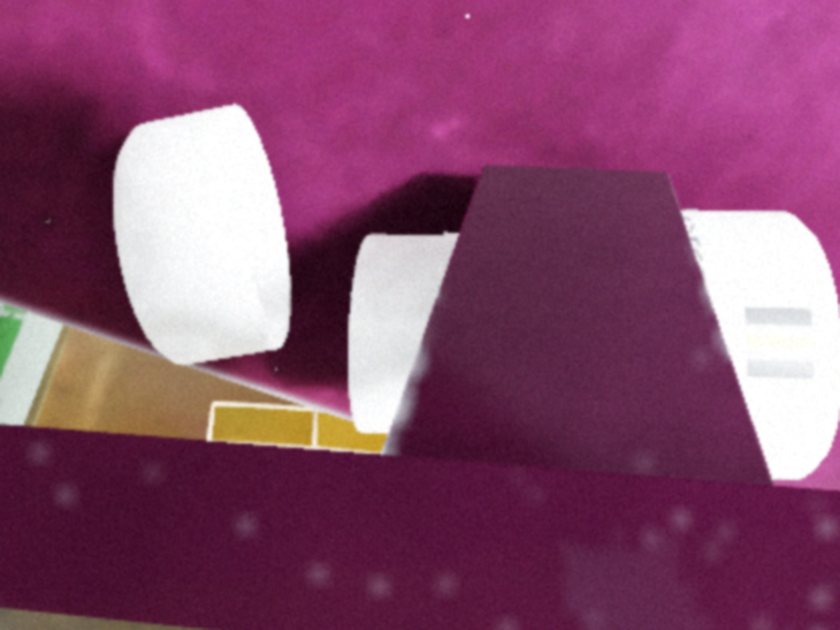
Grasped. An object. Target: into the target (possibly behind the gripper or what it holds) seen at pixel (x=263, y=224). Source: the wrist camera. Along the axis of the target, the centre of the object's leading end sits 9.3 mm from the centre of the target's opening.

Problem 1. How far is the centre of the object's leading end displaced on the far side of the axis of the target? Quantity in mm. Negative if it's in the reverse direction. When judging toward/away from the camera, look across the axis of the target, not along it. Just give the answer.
+8

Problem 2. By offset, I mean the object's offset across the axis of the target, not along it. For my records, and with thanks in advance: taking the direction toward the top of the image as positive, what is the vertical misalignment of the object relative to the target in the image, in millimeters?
-16 mm

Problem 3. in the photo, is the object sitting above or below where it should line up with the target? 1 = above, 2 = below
2

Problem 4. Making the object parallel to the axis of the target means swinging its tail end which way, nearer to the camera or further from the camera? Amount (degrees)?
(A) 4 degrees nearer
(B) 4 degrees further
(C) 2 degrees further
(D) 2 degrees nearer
B

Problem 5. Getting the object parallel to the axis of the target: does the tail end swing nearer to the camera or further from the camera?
Further

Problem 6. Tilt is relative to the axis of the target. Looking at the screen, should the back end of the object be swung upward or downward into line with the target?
upward

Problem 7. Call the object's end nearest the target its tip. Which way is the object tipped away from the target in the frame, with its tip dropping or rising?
rising

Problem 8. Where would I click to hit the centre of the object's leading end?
(364, 331)

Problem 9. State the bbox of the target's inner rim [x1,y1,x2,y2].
[233, 121, 288, 328]

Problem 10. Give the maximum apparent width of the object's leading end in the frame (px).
197 px

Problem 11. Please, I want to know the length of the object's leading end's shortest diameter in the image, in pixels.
29 px

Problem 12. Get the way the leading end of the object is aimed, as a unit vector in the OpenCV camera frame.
[-1.00, -0.01, 0.05]

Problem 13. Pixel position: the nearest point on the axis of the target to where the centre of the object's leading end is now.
(335, 210)

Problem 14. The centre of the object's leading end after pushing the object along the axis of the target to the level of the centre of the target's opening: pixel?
(295, 344)
